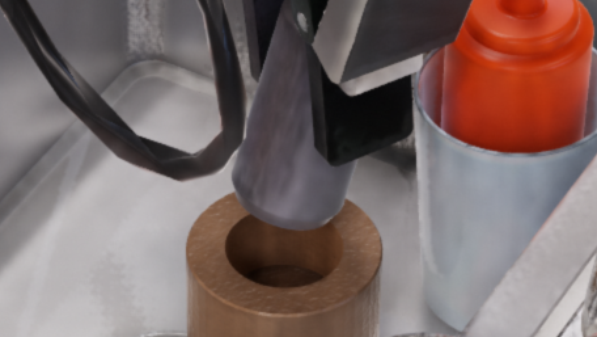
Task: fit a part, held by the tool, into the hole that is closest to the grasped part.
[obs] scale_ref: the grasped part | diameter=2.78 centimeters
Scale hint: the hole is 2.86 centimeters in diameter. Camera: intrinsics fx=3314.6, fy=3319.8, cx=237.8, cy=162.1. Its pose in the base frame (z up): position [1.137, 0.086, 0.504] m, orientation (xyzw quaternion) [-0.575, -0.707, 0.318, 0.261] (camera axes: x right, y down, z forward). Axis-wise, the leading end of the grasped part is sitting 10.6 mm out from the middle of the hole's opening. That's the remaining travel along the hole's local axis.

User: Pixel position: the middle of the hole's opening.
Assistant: [284, 246]
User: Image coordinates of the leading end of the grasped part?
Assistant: [283, 201]
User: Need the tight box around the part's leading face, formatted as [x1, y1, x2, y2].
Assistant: [233, 172, 332, 231]
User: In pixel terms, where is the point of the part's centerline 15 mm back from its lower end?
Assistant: [299, 149]
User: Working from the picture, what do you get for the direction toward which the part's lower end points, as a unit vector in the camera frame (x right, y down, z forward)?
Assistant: [-0.25, 0.83, 0.50]
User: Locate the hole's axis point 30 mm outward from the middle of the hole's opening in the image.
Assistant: [285, 152]
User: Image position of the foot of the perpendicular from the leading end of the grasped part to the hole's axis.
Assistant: [284, 214]
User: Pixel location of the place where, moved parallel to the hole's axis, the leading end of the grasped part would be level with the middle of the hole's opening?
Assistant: [282, 234]
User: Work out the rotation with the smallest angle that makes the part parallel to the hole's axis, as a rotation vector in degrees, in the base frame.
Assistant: [12, 13, 0]
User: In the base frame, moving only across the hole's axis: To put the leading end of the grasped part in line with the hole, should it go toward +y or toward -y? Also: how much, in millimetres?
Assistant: 1.2 mm +y
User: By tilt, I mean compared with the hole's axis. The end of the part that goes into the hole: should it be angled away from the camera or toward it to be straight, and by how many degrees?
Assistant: Away from the camera, 10°
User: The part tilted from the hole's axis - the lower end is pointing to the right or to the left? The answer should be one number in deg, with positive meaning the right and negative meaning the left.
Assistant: -14
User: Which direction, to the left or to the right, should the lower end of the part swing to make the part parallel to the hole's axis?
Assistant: right
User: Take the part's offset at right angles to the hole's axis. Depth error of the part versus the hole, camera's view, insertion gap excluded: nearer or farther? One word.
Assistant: farther
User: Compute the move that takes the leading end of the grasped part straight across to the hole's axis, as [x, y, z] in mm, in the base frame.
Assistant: [4.2, 1.2, 0.0]
